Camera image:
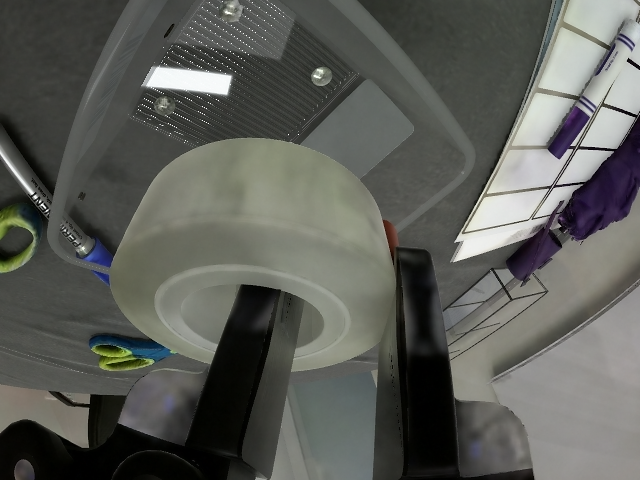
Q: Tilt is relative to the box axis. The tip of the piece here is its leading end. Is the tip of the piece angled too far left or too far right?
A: Too far right
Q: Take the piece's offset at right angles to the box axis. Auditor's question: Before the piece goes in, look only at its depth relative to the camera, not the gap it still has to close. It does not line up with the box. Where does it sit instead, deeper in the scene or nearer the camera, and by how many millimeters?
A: Nearer the camera, 5 mm
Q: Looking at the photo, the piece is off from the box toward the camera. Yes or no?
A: Yes
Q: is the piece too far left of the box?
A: yes
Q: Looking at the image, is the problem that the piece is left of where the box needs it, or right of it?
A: It's left of it.
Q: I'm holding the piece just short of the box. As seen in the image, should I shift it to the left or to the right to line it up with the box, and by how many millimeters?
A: To the right, 1 mm
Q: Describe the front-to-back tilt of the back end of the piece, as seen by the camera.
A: Leaning toward the camera
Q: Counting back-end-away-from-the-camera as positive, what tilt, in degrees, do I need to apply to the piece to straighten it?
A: 5.6 degrees
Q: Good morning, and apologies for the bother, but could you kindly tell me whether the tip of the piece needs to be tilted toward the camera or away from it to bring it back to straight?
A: Toward
